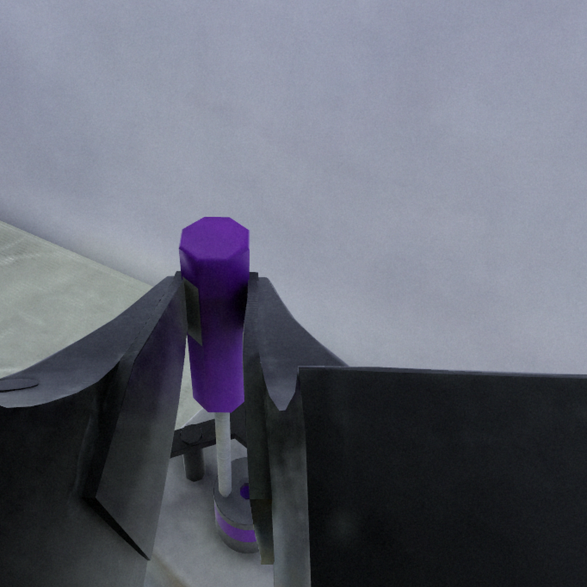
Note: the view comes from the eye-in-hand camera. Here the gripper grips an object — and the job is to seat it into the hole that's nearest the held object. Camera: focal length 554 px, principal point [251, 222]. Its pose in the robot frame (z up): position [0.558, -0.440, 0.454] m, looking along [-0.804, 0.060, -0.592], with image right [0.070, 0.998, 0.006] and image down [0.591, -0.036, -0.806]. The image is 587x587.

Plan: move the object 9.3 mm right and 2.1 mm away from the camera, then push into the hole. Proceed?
No. Tilt the object's upper end 2.7° away from the camera, pivoting on its lower end. Then make that move, and guide it straight in.
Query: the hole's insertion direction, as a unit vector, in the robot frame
[0.00, 0.00, -1.00]
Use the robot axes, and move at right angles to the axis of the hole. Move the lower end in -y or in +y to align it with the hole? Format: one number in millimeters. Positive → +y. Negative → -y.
9.3
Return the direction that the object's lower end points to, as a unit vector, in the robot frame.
[-0.05, 0.00, -1.00]
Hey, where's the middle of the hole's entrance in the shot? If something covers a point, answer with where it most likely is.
[248, 489]
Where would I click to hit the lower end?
[225, 494]
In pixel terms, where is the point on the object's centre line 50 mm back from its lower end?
[222, 424]
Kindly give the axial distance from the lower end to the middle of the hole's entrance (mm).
0.9 mm
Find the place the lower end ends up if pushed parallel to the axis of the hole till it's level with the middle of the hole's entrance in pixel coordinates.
[225, 495]
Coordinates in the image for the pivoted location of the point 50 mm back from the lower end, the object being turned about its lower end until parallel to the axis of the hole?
[222, 418]
